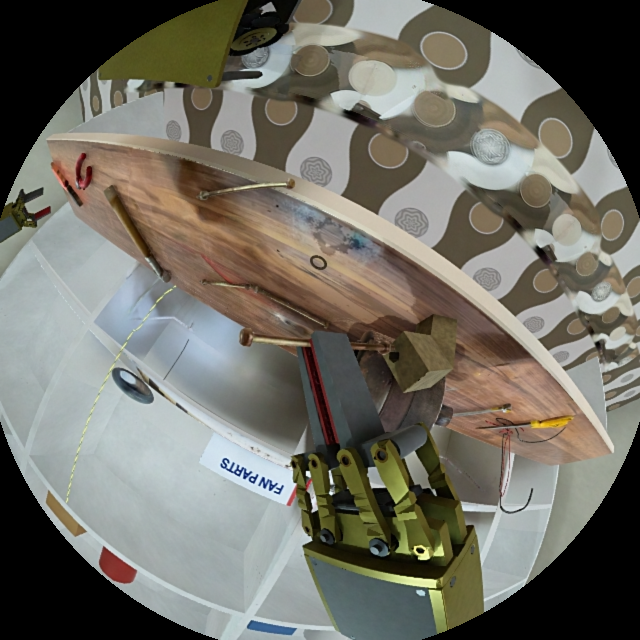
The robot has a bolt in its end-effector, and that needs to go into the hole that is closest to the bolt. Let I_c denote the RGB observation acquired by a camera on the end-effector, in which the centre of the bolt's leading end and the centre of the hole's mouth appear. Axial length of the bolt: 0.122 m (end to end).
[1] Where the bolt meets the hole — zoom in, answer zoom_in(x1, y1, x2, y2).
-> zoom_in(340, 300, 440, 400)
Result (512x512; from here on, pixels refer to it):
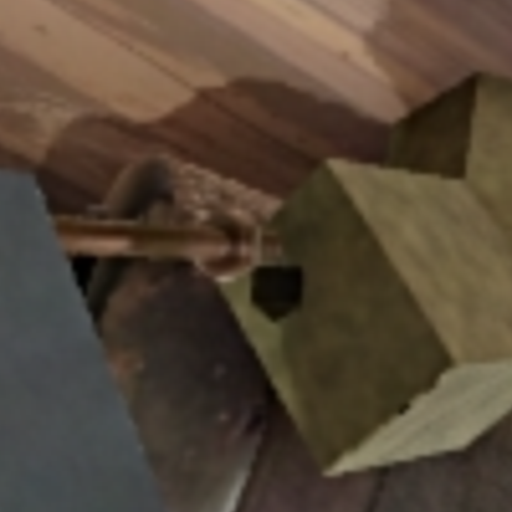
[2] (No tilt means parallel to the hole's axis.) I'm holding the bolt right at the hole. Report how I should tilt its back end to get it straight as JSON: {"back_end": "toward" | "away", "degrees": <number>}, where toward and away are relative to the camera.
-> {"back_end": "away", "degrees": 5}
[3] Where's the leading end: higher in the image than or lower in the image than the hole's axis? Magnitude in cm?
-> 0.61 cm higher
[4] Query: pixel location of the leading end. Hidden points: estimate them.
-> [271, 246]
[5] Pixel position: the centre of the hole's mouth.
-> [276, 286]
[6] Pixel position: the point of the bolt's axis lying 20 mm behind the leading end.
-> [196, 242]
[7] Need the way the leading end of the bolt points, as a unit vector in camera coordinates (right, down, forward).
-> [0.77, 0.12, 0.63]
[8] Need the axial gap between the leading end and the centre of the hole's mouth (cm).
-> 0.21
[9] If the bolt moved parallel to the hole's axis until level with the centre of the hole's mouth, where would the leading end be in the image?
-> [279, 247]
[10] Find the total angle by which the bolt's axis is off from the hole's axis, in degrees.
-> 5
